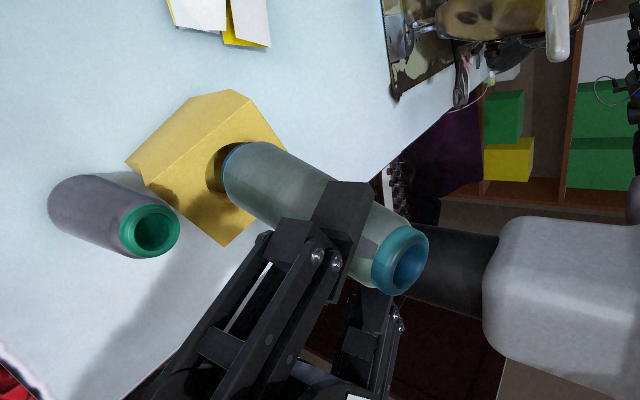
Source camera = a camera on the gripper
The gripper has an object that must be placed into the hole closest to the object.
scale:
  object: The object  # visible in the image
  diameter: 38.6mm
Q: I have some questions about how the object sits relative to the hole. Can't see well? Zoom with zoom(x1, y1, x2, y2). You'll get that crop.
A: zoom(150, 70, 460, 380)
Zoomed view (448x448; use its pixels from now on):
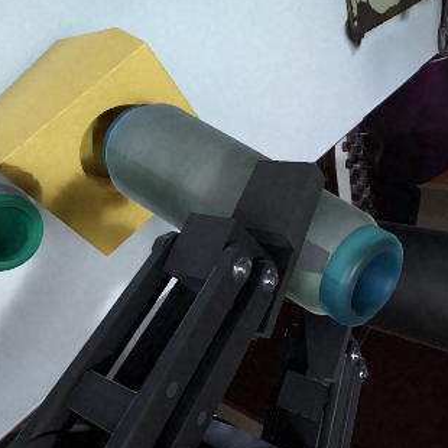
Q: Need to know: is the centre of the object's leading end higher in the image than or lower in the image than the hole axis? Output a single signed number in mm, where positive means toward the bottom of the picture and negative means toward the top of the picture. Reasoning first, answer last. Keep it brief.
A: Leading end at (145, 147), hole at (127, 149)
Gap along the axis ≈ 24.8 mm
Pushed straight in, it lands at (123, 126)
Its miss has a component of 23.5 px toward the top of the picture
Scale that way ≈ 2.13 px/mm
Offset = 23.5 / 2.13 = 11.0 mm
Final answer: -11.0
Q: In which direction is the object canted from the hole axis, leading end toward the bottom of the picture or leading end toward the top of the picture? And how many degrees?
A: down, 4°
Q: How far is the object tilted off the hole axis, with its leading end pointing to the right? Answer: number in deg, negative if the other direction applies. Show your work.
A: Leading end at (145, 147)
50 mm back along its center line: (220, 192)
If it were straight, that would be at (206, 206)
The difference has a component of 15.9 px to the right
At about 2.99 px/mm, that's 15.9 / 2.99 = 5.3 mm
Its rear end leans asin(5.3 / 50) = 6° that way, so its leading end points to the left
Final answer: -6
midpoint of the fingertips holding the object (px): (324, 214)
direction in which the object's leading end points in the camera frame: [-0.62, -0.34, 0.70]
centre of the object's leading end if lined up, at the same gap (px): (149, 172)
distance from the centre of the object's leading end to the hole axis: 11.0 mm
